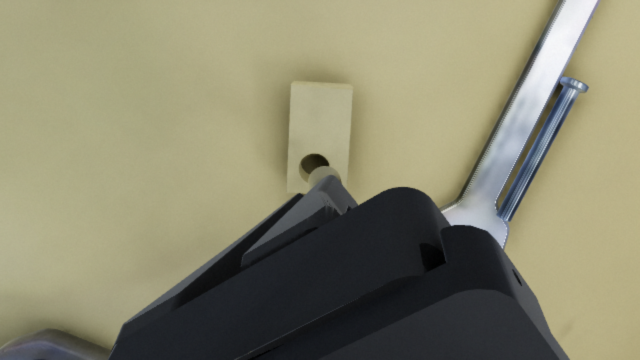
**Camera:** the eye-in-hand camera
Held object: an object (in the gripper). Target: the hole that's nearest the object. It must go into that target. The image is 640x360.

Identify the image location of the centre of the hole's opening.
(314, 168)

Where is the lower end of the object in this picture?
(324, 180)

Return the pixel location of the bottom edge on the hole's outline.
(314, 184)

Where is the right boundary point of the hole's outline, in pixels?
(330, 169)

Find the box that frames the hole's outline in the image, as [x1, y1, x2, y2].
[298, 153, 329, 184]

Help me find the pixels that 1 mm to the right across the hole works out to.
2.7

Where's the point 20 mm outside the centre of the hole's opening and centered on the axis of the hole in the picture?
(312, 181)

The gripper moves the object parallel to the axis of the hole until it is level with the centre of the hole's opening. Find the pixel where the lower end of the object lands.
(324, 169)

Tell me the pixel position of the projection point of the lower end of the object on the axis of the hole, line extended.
(313, 180)
